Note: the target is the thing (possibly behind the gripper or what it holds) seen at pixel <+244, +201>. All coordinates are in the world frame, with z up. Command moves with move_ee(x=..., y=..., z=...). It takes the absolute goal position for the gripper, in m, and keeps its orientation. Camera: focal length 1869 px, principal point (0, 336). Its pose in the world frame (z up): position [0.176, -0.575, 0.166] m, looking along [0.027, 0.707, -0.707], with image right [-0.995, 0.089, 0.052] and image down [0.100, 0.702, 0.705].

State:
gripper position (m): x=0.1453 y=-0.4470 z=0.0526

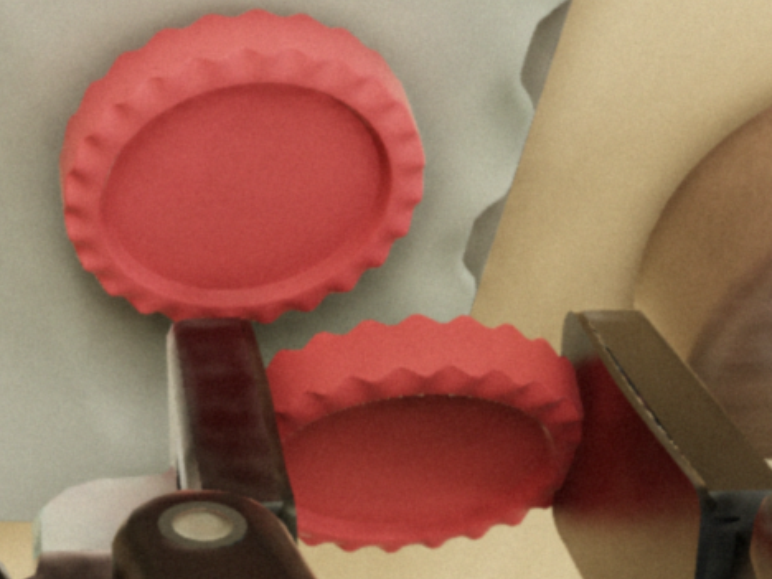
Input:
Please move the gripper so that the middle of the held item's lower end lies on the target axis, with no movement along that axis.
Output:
move_ee(x=0.1578, y=-0.4648, z=0.0526)
